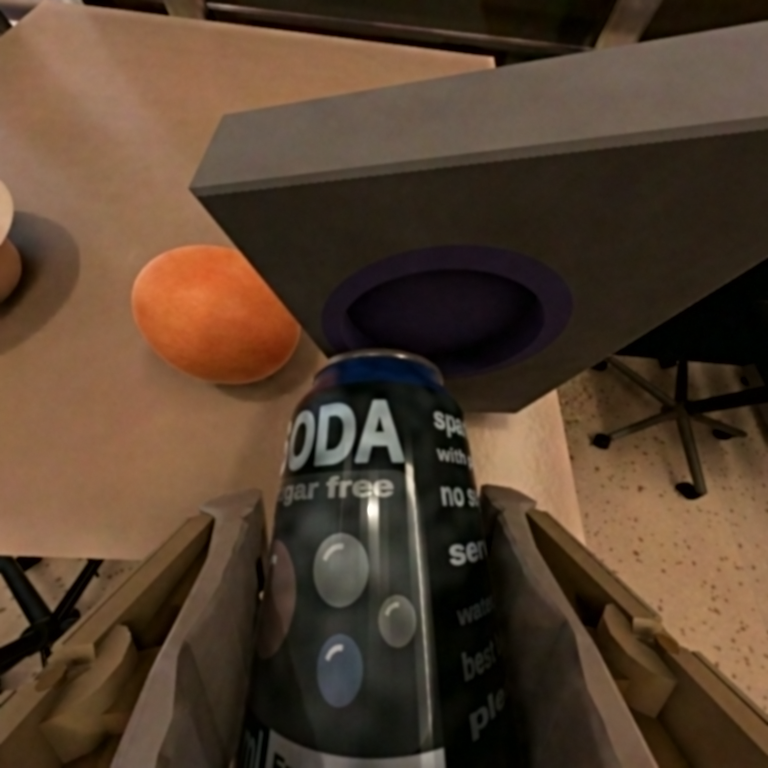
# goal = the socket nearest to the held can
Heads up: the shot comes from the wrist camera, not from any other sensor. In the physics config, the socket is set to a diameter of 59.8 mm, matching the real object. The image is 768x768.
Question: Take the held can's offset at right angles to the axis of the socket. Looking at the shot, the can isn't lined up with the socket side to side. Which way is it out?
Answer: Left

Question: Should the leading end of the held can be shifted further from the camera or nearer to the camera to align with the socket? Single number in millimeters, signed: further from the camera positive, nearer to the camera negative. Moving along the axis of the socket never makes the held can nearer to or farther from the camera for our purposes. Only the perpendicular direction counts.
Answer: -29.4

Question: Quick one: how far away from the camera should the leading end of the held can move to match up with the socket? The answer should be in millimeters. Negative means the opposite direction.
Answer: -29.4

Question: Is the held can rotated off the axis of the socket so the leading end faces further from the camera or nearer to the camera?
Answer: Further

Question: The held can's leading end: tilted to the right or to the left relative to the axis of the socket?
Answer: Left

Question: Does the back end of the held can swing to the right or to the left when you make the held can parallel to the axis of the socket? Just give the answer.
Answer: Left

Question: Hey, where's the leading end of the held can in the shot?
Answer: (378, 384)

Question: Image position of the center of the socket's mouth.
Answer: (434, 340)

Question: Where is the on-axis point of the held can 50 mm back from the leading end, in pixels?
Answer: (378, 516)

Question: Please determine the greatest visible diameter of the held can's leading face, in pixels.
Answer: 130 px

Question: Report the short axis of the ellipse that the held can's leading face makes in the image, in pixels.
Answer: 62 px

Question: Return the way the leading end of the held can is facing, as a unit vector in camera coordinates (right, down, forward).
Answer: [-0.01, -0.88, 0.47]

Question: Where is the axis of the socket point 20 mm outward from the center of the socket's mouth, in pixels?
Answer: (435, 401)

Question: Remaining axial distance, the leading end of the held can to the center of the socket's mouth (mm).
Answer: 5.5 mm

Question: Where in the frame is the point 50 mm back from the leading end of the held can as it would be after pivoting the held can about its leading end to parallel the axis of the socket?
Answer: (368, 514)

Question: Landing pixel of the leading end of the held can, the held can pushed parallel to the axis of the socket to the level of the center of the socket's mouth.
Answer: (378, 373)

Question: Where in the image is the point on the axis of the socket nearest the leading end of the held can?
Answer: (434, 356)
